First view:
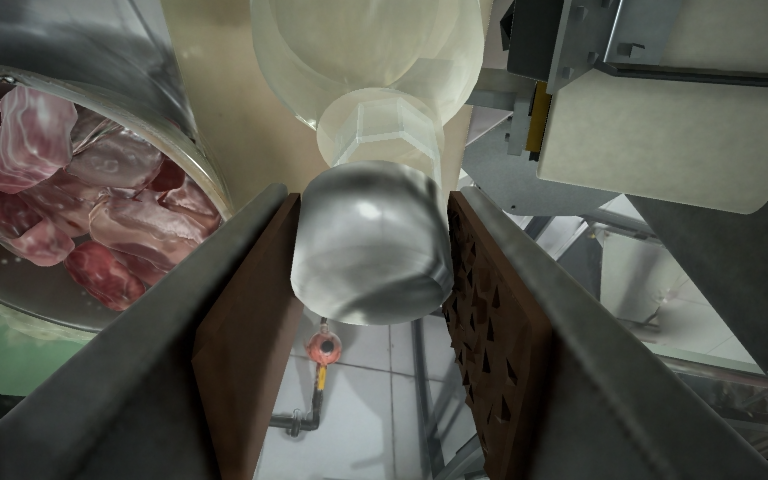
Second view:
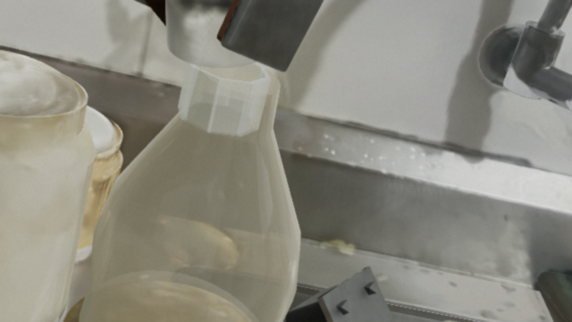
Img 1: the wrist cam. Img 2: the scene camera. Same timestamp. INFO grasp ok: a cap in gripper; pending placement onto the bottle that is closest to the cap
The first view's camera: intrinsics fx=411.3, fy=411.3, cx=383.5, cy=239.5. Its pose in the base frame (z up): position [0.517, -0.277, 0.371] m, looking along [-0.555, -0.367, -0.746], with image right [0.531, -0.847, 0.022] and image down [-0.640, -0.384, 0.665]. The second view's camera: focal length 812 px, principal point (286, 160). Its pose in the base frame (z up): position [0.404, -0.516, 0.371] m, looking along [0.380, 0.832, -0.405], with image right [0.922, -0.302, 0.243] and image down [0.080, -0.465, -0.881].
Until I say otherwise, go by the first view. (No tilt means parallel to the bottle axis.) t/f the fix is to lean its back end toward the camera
true
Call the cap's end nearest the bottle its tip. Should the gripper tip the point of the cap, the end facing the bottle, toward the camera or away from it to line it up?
Away from it
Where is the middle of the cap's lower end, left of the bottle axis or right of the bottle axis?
left
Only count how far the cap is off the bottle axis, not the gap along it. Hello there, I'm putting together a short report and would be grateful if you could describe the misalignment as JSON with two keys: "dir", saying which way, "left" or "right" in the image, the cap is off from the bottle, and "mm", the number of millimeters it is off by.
{"dir": "left", "mm": 3.2}
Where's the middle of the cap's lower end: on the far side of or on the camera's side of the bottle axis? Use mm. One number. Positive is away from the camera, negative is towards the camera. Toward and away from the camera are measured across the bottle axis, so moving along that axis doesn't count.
+2.6
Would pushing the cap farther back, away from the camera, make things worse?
Yes
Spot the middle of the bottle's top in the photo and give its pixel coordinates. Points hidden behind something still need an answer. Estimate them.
(388, 182)
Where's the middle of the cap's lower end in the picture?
(373, 210)
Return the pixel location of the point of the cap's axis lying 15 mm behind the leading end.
(372, 274)
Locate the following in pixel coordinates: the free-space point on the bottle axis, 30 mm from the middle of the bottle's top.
(393, 287)
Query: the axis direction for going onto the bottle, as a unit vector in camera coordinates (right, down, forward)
[-0.02, -0.67, 0.75]
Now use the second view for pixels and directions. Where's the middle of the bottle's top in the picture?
(229, 66)
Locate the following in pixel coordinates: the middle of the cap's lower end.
(220, 42)
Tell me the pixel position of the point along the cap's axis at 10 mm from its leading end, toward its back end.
(220, 9)
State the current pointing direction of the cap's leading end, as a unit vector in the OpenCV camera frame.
[-0.05, 0.81, 0.58]
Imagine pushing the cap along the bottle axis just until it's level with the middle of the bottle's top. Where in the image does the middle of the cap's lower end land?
(215, 63)
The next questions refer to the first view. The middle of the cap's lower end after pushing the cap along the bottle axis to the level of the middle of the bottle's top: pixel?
(373, 193)
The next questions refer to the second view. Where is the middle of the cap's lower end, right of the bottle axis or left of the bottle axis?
left
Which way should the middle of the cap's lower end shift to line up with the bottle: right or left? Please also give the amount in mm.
4.1 mm right
